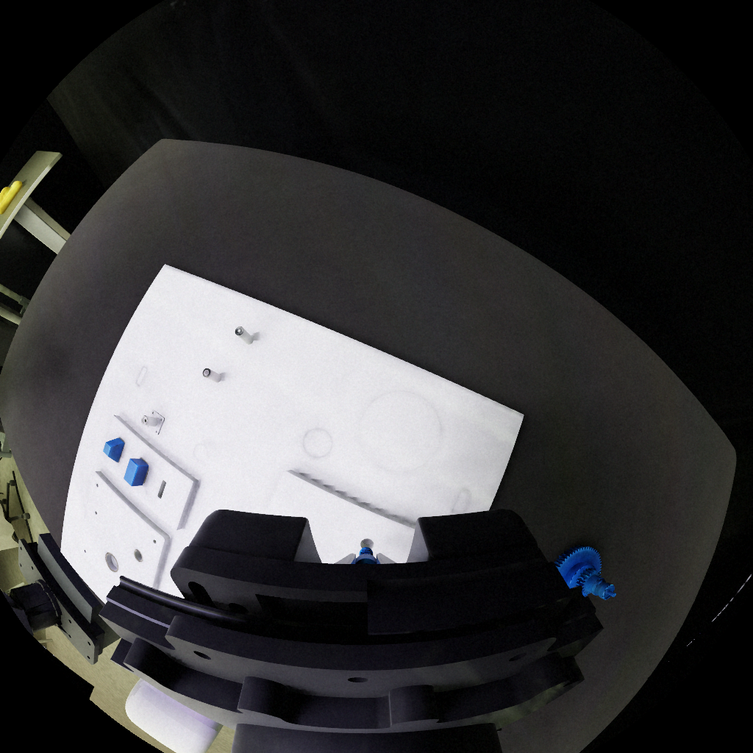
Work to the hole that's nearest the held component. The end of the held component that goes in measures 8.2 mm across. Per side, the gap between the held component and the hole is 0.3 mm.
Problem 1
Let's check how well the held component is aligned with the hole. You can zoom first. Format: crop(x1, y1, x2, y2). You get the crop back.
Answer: crop(330, 490, 430, 590)
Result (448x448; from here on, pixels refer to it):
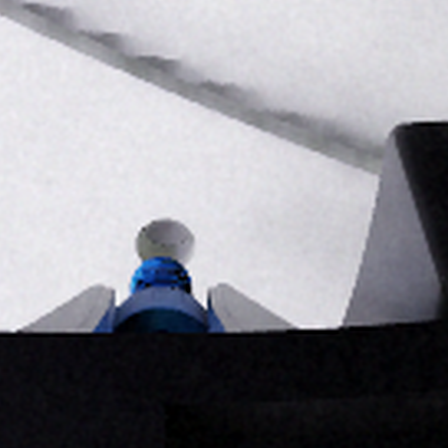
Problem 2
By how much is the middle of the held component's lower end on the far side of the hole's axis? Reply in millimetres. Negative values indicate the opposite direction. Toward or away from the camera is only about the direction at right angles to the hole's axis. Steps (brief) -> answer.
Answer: Leading end at (161, 283), hole at (165, 245)
Gap along the axis ≈ 31.7 mm
Pushed straight in, it lands at (164, 216)
Its miss has a component of 29.7 px toward the camera
Scale that way ≈ 5.86 px/mm
Offset = 29.7 / 5.86 = 5.1 mm
Answer: -5.1
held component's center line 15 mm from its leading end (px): (160, 319)
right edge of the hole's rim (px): (195, 247)
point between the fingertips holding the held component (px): (156, 312)
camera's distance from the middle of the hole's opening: 21.7 cm
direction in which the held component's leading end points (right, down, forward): [-0.03, 0.27, 0.96]
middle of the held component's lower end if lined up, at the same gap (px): (162, 317)
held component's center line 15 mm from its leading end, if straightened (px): (159, 323)
